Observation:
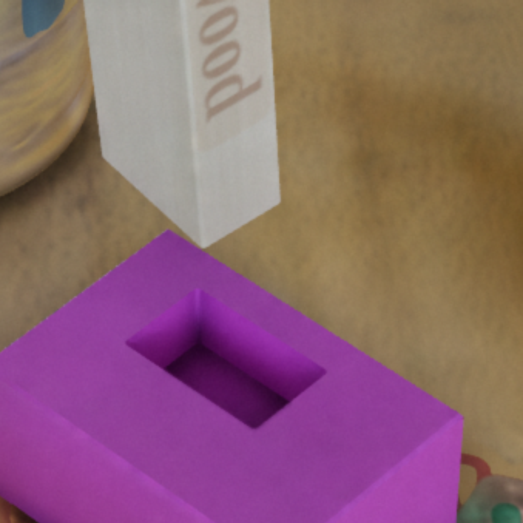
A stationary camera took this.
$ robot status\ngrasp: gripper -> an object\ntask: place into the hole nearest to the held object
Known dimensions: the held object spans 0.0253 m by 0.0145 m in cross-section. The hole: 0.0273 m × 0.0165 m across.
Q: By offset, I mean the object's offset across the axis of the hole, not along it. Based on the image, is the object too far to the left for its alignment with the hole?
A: Yes

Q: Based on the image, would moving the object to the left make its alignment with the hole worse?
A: Yes

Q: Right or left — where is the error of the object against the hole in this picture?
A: Left

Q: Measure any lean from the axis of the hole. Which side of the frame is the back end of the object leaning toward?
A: Left

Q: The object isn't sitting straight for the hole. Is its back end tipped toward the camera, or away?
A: Toward

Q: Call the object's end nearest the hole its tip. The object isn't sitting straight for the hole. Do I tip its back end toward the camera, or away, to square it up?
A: Away

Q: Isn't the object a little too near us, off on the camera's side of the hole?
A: No

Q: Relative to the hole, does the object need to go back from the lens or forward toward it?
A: Forward toward the lens, 9 mm.

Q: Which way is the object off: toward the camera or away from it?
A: Away from the camera, 9 mm.

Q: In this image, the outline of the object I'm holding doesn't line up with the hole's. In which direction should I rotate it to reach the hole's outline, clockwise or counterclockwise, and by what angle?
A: Counterclockwise, 9.7°.

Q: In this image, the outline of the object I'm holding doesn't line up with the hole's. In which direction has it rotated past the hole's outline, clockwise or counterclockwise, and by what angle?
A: Clockwise, 9.7°.

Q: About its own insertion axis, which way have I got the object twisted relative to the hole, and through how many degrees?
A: Clockwise, through 9.7 degrees.
